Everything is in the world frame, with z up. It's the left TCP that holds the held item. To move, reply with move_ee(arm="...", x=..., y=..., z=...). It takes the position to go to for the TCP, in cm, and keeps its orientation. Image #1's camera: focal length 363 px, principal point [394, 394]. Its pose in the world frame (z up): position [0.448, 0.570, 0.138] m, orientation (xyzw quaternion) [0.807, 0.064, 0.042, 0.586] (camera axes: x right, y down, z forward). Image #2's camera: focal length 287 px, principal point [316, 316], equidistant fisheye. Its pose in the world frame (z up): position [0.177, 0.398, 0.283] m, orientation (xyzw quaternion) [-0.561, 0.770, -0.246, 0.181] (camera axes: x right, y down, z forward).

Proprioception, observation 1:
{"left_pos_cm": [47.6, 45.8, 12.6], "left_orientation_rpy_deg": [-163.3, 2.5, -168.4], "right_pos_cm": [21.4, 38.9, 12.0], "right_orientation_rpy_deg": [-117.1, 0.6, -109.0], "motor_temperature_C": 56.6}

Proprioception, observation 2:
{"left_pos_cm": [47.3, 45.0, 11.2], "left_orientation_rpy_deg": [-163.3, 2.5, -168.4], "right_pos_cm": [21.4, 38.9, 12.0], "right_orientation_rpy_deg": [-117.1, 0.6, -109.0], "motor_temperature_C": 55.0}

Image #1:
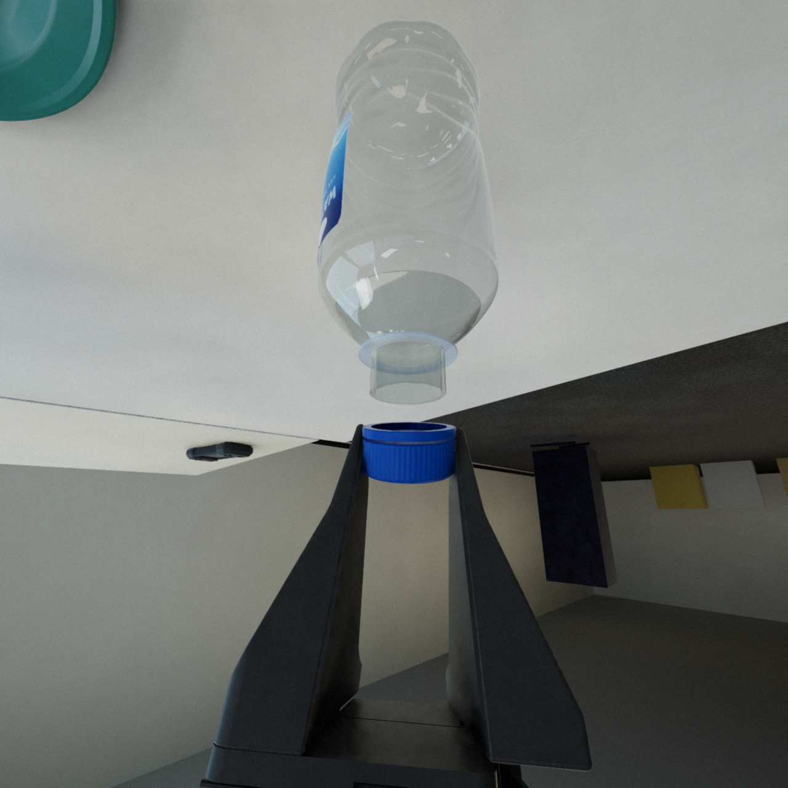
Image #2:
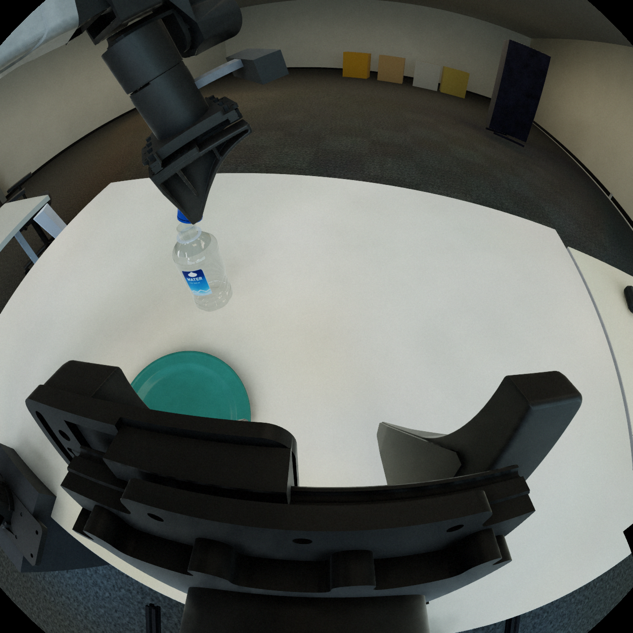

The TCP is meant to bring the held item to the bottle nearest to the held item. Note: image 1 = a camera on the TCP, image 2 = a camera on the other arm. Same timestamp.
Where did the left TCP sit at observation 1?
[47.6, 45.8, 12.6]
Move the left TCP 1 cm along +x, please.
move_ee(arm="left", x=48.3, y=45.0, z=11.2)
